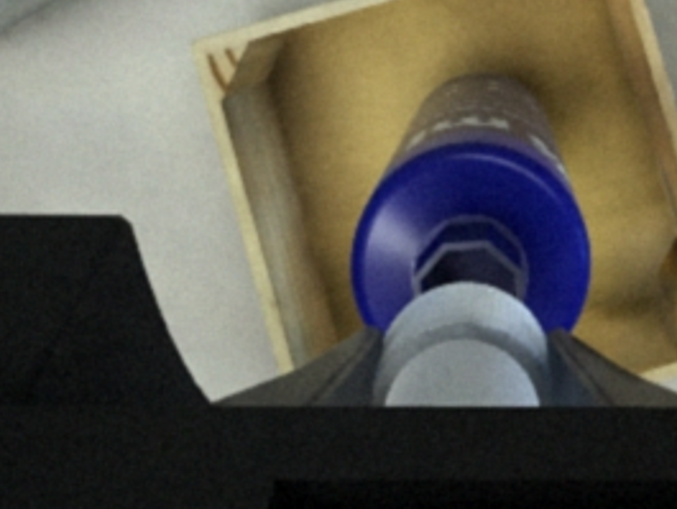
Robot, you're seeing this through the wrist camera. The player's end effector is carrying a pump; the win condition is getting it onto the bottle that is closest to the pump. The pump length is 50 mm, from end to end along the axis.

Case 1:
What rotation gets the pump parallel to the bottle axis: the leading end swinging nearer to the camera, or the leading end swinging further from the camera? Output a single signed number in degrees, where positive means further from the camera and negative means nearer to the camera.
-1
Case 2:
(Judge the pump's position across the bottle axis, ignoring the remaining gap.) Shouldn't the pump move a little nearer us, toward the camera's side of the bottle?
Yes
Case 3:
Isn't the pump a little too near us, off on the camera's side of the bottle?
No
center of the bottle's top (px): [468, 298]
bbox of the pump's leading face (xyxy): [376, 282, 551, 463]
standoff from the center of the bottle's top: 28.0 mm
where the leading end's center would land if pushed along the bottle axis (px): [468, 309]
